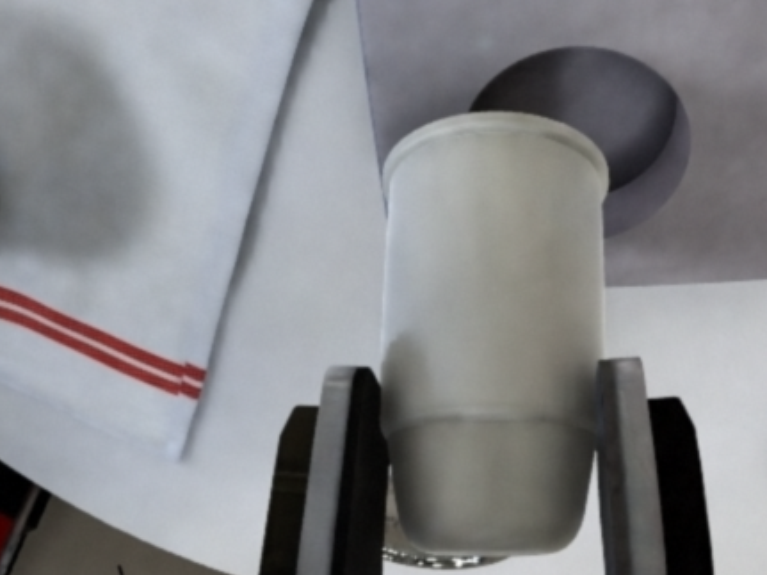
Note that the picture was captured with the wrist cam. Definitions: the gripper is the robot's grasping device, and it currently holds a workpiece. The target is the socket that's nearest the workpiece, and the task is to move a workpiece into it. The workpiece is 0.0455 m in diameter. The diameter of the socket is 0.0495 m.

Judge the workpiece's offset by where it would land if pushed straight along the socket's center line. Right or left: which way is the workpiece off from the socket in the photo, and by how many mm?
Left, 16.8 mm

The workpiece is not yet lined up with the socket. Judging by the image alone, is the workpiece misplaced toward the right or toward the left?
Toward the left

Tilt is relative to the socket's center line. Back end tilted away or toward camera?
away

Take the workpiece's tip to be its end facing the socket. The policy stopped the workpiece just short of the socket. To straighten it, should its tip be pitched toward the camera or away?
Its tip should be pitched away from the camera.
